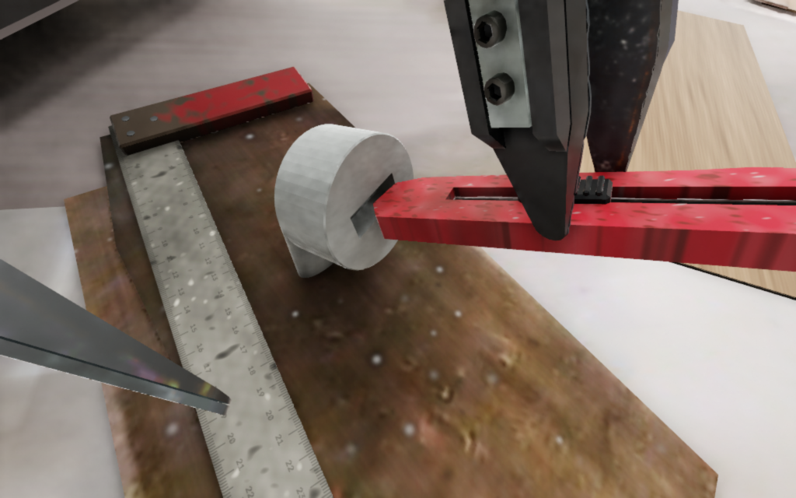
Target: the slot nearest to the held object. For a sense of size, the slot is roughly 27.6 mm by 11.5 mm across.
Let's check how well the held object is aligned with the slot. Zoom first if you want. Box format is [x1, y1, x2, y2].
[290, 0, 750, 460]
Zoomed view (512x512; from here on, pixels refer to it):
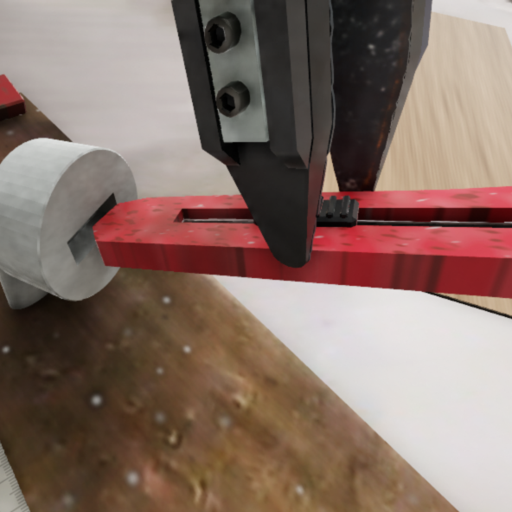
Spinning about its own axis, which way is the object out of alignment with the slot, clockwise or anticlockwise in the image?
It's out clockwise.
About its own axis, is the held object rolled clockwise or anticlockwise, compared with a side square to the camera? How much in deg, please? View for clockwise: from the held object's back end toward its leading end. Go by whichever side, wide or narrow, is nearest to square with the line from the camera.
34.8° anticlockwise
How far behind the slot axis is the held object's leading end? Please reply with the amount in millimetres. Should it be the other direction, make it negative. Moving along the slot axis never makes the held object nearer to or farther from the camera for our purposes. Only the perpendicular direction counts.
-0.1
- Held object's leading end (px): (104, 230)
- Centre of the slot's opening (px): (95, 228)
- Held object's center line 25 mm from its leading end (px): (169, 233)
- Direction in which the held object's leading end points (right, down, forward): [-0.85, -0.09, 0.52]
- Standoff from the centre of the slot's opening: 3.9 mm
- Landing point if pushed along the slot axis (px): (95, 228)
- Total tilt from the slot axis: 12.2°
